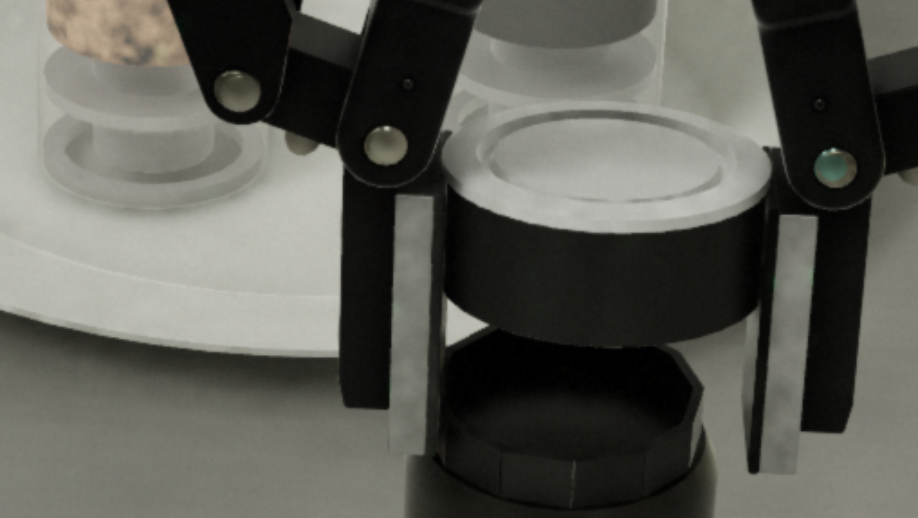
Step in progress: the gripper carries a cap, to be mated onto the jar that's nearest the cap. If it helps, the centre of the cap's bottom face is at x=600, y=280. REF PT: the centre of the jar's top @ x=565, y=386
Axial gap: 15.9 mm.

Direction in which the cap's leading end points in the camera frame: [-0.03, 0.93, 0.38]
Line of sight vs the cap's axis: 67 deg
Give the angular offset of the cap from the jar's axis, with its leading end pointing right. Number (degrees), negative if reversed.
1
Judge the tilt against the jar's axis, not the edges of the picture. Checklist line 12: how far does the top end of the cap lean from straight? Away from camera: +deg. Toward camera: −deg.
6°
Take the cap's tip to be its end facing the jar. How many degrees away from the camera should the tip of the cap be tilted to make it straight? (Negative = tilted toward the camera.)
6°
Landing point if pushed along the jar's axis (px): x=593, y=387
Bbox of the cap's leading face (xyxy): [437, 218, 763, 348]
